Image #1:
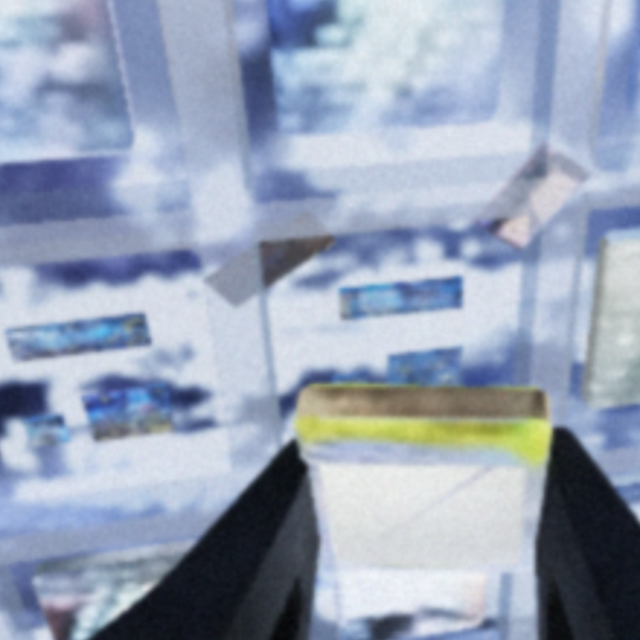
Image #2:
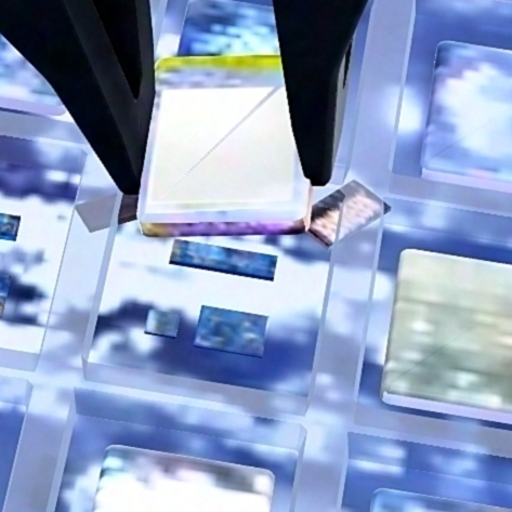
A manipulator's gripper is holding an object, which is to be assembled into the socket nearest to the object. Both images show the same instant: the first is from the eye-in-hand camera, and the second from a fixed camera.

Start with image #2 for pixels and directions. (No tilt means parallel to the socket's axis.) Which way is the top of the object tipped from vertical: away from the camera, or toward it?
toward

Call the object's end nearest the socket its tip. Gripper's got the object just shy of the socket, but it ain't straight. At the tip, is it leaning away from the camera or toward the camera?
Away

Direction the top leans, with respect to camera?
Toward the camera.

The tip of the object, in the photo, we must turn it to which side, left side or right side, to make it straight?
left

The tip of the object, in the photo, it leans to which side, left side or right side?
right

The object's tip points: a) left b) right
b

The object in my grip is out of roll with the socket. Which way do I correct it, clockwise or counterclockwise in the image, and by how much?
Clockwise, by 3°.

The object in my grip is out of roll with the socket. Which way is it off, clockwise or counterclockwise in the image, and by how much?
Counterclockwise, by 3°.

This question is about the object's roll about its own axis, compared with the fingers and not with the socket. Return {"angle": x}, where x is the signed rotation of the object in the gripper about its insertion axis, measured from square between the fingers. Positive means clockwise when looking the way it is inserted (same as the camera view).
{"angle": -3}

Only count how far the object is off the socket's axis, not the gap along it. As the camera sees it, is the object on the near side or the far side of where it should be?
the far side

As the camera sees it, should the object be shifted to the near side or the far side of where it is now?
the near side

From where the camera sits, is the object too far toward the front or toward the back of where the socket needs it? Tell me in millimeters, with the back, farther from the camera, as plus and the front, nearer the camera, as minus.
+5.0 mm
